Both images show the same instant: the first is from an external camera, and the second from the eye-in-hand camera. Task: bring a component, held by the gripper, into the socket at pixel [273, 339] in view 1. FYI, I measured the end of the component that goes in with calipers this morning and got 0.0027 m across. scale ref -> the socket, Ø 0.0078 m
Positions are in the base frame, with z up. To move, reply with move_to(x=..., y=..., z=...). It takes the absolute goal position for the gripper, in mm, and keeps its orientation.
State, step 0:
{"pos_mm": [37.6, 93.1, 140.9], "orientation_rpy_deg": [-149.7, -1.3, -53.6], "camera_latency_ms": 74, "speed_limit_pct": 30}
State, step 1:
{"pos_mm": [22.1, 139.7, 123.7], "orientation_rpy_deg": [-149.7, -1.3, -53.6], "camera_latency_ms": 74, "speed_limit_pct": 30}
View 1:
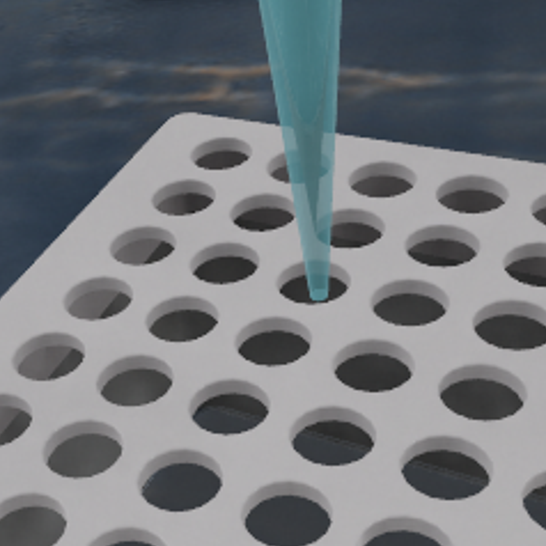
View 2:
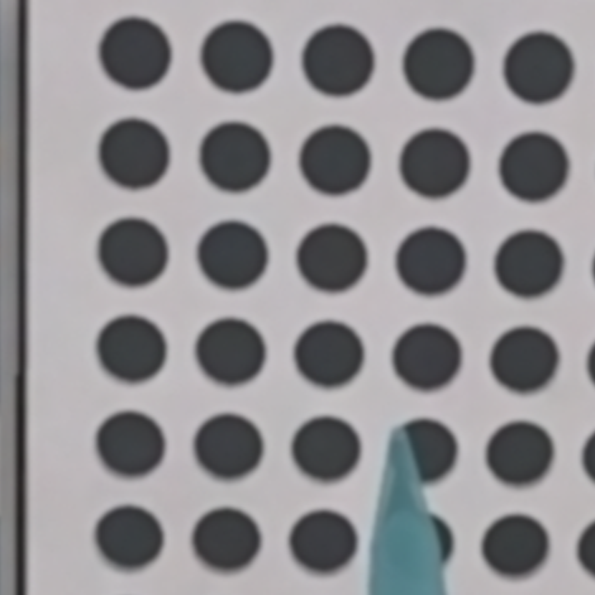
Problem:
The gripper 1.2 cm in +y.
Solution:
move_to(x=22.1, y=151.7, z=123.7)
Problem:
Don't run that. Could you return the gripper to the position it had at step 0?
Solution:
move_to(x=37.6, y=93.1, z=140.9)
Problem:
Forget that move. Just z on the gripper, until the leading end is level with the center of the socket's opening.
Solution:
move_to(x=22.1, y=139.7, z=112.1)
